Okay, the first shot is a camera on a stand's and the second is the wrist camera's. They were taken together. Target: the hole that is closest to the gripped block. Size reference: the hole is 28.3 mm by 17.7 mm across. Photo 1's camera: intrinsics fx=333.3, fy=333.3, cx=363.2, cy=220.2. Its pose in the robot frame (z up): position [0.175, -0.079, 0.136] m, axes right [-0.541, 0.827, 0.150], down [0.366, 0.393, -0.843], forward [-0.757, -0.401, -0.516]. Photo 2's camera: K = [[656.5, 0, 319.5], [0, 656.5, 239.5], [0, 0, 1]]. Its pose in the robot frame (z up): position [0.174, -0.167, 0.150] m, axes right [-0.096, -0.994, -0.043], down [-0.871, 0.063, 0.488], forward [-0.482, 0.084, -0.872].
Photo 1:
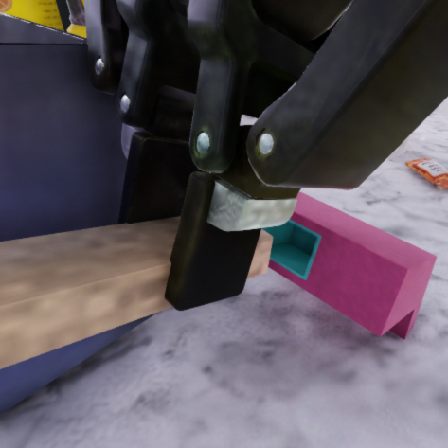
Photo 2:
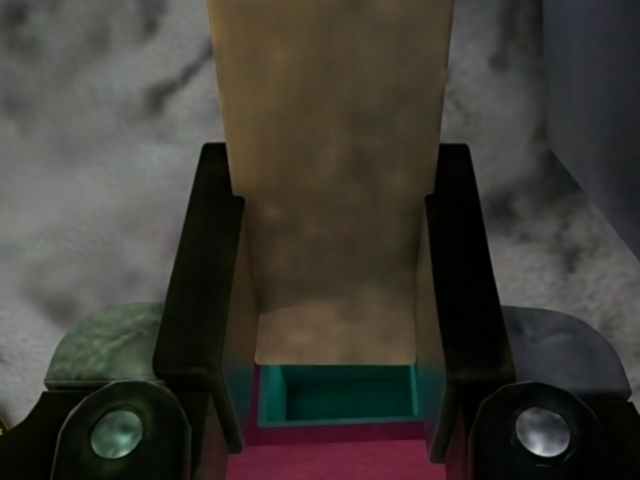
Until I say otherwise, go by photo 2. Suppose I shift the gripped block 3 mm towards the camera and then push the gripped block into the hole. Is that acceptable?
Not yet. That move goes the wrong way. Tilt the gripped block's tail end 6 degrees left and 11 degrees towards the camera, pivoting on its leading end. Move the gripped block 3 mm away from the camera. Then guide it straight in.
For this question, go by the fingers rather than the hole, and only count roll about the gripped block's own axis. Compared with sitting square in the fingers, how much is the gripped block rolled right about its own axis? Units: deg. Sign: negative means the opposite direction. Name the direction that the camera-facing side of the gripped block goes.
0
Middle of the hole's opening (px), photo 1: (284, 242)
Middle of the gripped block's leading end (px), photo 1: (248, 239)
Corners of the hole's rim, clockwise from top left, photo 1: (266, 209), (317, 236), (303, 276), (255, 247)
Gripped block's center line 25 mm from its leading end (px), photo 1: (177, 256)
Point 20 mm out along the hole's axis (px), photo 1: (248, 246)
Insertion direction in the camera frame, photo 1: [0.44, -0.01, 0.90]
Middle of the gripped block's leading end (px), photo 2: (335, 331)
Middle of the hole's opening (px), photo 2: (341, 374)
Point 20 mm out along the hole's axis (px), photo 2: (331, 321)
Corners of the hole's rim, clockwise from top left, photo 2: (270, 338), (410, 330), (418, 415), (266, 421)
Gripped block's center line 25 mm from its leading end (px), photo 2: (333, 212)
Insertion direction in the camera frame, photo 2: [0.11, 0.61, 0.78]
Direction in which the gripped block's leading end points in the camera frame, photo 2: [0.02, 0.76, 0.65]
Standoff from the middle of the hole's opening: 21 mm
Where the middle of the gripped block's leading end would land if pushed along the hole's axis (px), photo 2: (344, 386)
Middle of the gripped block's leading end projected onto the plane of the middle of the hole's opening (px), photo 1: (285, 236)
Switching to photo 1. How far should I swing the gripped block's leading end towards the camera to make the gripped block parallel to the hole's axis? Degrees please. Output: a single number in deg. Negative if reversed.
-10
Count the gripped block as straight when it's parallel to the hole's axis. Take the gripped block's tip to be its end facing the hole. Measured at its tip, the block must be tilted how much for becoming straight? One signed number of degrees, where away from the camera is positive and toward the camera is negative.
+10°
